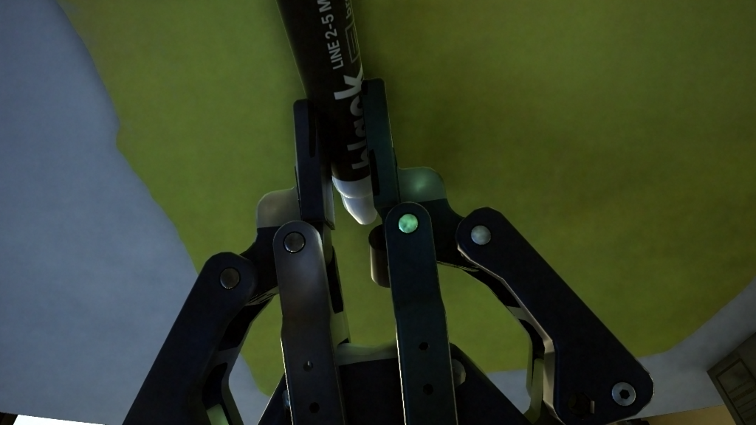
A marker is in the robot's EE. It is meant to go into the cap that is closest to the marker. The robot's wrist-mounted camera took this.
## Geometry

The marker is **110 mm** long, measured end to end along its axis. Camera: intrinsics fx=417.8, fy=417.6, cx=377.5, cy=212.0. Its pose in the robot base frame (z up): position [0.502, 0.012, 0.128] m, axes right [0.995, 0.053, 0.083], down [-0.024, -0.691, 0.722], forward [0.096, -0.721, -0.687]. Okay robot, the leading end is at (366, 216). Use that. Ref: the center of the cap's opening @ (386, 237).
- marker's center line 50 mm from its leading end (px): (341, 112)
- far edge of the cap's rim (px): (384, 224)

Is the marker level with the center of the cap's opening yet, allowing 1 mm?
no
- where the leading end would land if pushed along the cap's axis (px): (369, 235)
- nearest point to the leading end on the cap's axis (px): (383, 218)
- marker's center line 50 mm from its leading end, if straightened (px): (346, 107)

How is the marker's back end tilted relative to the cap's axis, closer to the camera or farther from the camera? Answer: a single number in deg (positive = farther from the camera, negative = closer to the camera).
-3

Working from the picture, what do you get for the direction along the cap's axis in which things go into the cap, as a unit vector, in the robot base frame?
[0.16, -0.99, 0.02]

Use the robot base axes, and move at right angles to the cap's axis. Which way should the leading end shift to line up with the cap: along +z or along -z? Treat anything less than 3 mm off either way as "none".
none

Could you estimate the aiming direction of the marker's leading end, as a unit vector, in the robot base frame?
[0.19, -0.98, -0.03]

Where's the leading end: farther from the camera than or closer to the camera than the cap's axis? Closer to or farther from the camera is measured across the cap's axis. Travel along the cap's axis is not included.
farther

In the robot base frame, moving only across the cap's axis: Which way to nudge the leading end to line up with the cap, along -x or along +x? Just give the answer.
+x

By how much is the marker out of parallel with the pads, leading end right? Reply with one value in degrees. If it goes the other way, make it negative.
1

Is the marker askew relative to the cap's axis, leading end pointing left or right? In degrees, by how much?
right, 2°

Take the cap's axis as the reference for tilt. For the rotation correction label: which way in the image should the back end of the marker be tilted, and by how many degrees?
Right, 2°
